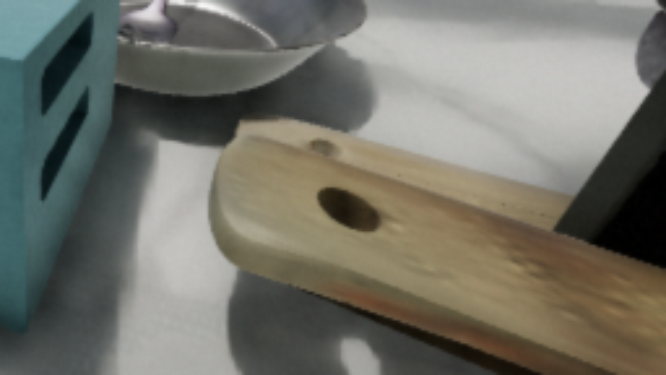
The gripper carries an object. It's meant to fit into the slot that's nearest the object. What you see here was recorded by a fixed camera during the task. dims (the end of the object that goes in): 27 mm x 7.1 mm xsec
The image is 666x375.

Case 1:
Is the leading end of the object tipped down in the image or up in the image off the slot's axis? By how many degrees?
7° up

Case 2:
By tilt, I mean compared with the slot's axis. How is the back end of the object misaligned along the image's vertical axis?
Tilted down

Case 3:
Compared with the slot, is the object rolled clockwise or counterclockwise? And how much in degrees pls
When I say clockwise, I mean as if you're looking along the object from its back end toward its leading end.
0°
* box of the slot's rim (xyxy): [40, 85, 89, 198]

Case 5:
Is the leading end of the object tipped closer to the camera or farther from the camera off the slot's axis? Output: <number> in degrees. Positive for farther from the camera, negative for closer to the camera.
4

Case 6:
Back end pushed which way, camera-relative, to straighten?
Away from the camera.
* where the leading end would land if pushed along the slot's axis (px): (70,142)
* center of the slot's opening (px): (68,135)

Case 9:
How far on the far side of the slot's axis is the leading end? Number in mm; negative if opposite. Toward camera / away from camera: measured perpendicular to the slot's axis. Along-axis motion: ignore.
2
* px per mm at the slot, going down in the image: 5.5
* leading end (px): (212,178)
